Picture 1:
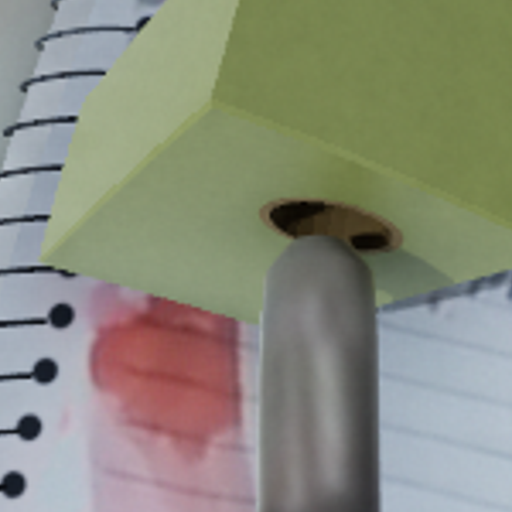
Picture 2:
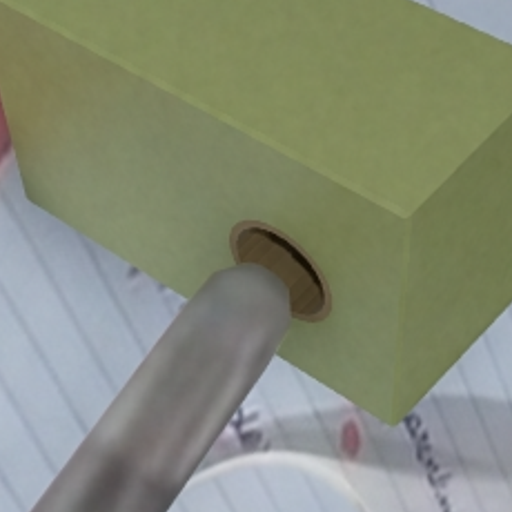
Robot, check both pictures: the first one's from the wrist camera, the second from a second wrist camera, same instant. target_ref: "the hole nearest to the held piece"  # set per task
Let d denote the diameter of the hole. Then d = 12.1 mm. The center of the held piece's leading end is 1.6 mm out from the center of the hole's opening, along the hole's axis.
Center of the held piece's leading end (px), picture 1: [319, 239]
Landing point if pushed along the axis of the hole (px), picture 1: [322, 225]
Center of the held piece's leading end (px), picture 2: [268, 275]
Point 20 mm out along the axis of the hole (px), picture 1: [289, 422]
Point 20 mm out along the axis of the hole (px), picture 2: [158, 392]
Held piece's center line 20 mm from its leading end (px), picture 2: [164, 421]
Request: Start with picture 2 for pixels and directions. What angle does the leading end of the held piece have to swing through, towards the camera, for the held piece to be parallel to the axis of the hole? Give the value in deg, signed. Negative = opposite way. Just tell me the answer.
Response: -6.5
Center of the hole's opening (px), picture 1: [331, 227]
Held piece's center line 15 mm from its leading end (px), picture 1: [319, 389]
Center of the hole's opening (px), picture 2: [279, 271]
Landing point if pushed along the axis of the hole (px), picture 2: [278, 266]
